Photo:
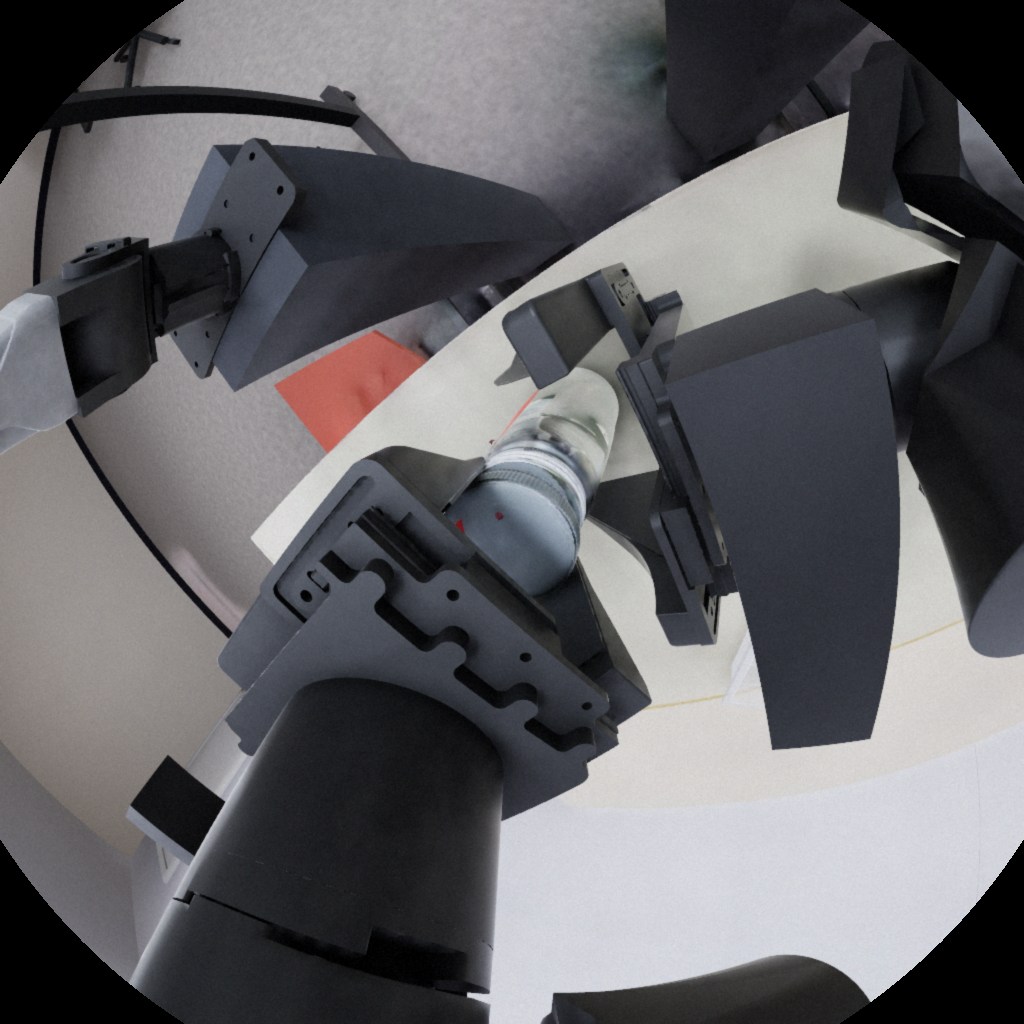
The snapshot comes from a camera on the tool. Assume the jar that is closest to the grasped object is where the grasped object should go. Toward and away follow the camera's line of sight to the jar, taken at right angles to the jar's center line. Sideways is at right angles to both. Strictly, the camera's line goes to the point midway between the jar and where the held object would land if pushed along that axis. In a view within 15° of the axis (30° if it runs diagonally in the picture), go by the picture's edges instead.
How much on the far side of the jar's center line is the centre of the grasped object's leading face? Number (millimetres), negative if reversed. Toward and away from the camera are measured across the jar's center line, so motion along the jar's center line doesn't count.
+6
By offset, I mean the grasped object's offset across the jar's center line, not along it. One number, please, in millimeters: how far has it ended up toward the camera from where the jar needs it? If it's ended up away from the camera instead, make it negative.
-6 mm
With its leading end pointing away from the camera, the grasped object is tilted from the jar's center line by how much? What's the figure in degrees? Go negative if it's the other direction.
+9.6
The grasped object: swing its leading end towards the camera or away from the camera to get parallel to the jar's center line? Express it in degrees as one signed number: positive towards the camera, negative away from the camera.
+9.6
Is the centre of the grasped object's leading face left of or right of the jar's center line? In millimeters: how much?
0 mm
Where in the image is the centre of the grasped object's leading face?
(513, 531)
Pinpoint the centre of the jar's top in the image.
(524, 510)
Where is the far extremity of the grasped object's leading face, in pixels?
(489, 577)
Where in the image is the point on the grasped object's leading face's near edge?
(541, 476)
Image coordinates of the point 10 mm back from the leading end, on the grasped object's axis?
(505, 544)
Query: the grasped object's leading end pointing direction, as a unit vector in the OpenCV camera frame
[0.27, -0.45, 0.85]
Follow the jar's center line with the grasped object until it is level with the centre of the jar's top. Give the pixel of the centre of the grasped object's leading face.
(518, 521)
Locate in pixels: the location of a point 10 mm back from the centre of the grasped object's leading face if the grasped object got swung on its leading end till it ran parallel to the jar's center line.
(504, 548)
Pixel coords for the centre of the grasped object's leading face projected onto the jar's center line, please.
(518, 521)
